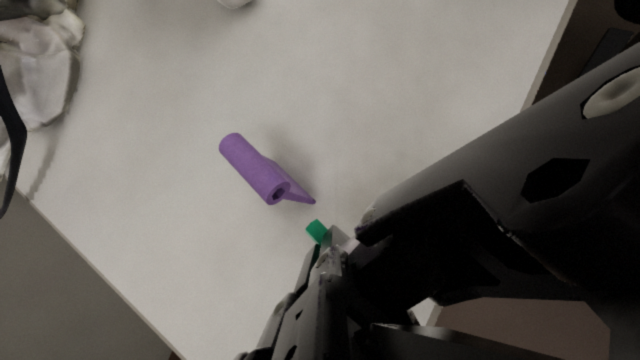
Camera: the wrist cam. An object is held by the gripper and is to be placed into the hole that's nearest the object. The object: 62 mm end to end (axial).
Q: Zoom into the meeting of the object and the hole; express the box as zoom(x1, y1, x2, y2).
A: zoom(230, 160, 340, 270)
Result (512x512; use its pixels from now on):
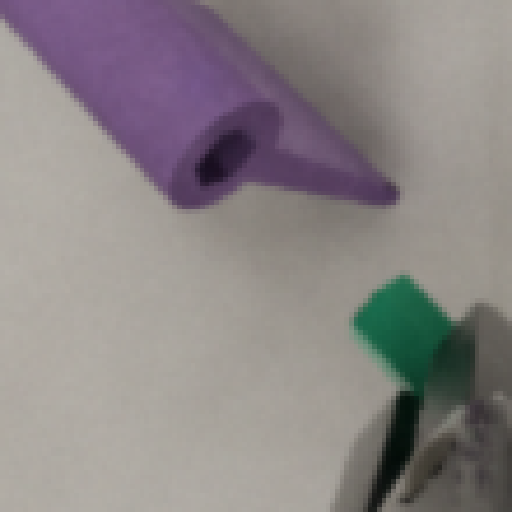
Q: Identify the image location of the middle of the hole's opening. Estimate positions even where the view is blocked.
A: [227, 156]
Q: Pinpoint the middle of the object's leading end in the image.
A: [375, 303]
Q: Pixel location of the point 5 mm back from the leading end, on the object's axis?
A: [411, 339]
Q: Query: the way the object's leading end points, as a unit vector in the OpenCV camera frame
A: [-0.69, -0.65, 0.31]
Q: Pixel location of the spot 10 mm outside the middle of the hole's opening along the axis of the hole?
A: [283, 215]
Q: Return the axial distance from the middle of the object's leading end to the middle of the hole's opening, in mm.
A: 27.2 mm
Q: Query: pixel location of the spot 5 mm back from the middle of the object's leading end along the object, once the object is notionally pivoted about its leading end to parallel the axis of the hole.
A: [410, 338]
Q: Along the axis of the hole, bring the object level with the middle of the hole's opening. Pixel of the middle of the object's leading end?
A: [205, 127]
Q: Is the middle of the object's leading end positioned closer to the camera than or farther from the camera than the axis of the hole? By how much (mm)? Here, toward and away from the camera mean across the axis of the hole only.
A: Closer, 8.0 mm
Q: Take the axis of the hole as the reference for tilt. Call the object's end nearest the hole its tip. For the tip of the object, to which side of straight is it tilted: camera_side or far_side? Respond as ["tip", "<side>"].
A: ["tip", "camera_side"]
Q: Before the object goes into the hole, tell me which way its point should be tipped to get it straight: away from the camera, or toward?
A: Away
